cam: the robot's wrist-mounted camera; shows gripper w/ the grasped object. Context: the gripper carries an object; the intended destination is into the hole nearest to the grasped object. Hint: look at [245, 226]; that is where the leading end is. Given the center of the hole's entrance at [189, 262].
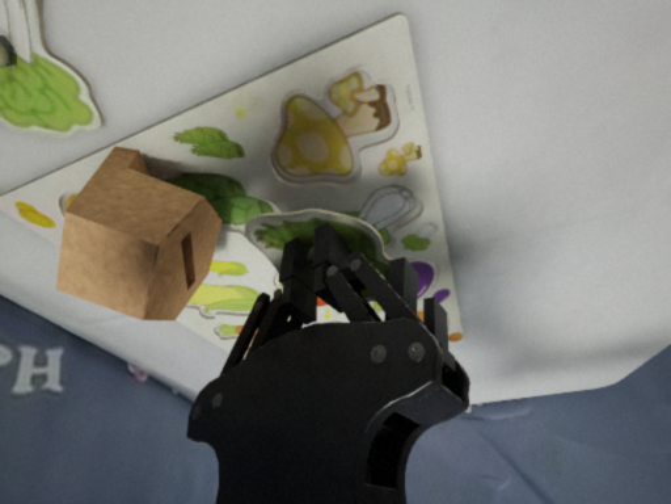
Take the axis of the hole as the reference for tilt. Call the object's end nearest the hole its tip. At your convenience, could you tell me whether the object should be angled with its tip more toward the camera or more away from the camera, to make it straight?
Toward
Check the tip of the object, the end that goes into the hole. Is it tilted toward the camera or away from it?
Away from it
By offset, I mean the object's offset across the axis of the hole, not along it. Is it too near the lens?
Yes
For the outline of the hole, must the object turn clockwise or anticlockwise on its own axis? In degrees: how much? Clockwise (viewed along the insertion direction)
14.1° anticlockwise
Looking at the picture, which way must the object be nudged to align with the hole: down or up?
Down
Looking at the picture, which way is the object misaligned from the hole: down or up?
Up
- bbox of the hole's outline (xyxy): [181, 230, 195, 290]
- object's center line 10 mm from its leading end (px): [265, 234]
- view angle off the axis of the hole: 68.7°
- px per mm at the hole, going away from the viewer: 0.9
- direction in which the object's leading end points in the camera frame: [-0.93, -0.37, 0.02]
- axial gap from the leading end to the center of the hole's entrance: 19.5 mm
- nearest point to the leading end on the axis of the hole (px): [228, 277]
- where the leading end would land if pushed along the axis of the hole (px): [206, 212]
